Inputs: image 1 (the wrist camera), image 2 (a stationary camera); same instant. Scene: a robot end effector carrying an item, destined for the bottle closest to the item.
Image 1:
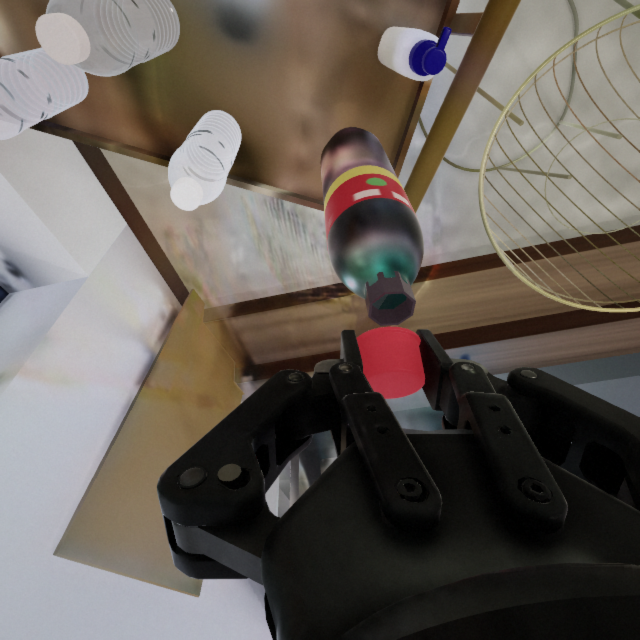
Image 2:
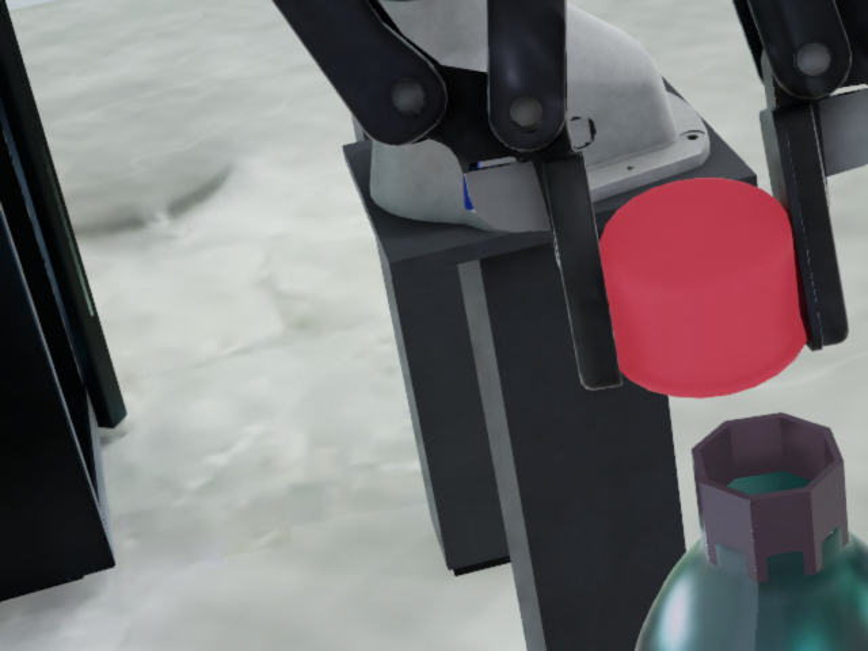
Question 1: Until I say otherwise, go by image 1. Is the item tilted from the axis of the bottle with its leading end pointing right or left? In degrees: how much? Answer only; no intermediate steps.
5.5 degrees right
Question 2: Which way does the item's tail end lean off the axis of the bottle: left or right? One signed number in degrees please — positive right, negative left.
-5.5
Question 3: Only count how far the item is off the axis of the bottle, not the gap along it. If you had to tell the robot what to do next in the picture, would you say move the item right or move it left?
I'd say move it right.
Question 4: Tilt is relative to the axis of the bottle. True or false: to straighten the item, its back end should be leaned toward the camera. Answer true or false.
true
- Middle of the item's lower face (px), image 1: [385, 345]
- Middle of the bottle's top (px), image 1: [391, 309]
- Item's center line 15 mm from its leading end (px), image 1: [389, 374]
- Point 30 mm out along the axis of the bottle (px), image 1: [403, 352]
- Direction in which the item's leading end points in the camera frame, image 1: [0.01, -0.80, 0.60]
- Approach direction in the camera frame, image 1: [-0.04, -0.69, 0.72]
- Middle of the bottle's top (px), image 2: [765, 454]
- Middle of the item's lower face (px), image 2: [707, 331]
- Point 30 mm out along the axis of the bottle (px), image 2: [752, 301]
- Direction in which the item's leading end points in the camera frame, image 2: [0.21, 0.76, 0.62]
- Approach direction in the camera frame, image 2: [0.16, 0.86, 0.48]
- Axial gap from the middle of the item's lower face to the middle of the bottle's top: 0.0256 m
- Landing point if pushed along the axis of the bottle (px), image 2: [719, 460]
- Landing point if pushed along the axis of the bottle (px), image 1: [377, 310]
